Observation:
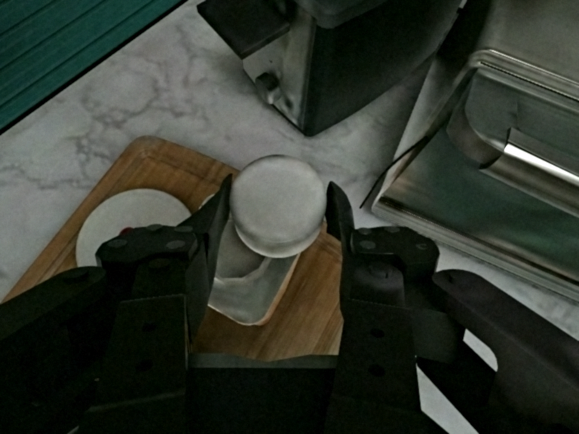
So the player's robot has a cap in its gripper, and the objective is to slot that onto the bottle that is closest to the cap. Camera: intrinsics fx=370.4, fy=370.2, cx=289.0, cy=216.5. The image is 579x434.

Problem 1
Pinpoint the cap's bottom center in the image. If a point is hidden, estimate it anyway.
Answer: (278, 214)
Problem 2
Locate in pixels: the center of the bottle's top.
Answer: (233, 242)
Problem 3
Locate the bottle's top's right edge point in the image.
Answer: (272, 236)
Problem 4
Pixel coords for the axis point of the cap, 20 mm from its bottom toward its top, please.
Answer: (278, 199)
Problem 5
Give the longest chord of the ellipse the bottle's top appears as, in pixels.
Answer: 79 px
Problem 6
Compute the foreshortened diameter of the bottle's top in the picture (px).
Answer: 74 px
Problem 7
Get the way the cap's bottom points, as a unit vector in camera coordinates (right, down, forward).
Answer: [-0.03, 0.31, 0.95]
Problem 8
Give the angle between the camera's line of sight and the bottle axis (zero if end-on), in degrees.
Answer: 15 degrees
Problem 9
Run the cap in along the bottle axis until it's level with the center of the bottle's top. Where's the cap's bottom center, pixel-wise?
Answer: (278, 216)
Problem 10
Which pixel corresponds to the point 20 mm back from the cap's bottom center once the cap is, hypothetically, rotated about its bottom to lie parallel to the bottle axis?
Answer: (279, 199)
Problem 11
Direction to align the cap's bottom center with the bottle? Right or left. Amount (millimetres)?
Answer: Left, 23.2 mm
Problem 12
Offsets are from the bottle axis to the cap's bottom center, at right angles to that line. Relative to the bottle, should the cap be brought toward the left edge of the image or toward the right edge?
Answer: It should be brought toward the left edge.
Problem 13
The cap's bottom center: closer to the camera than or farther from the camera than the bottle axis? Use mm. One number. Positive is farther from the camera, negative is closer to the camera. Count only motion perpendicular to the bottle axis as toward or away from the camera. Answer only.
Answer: 9.2
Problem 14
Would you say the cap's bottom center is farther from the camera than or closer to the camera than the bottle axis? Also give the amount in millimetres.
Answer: Farther, 9.2 mm
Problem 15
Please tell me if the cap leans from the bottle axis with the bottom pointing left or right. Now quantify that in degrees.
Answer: Right, 1 degree
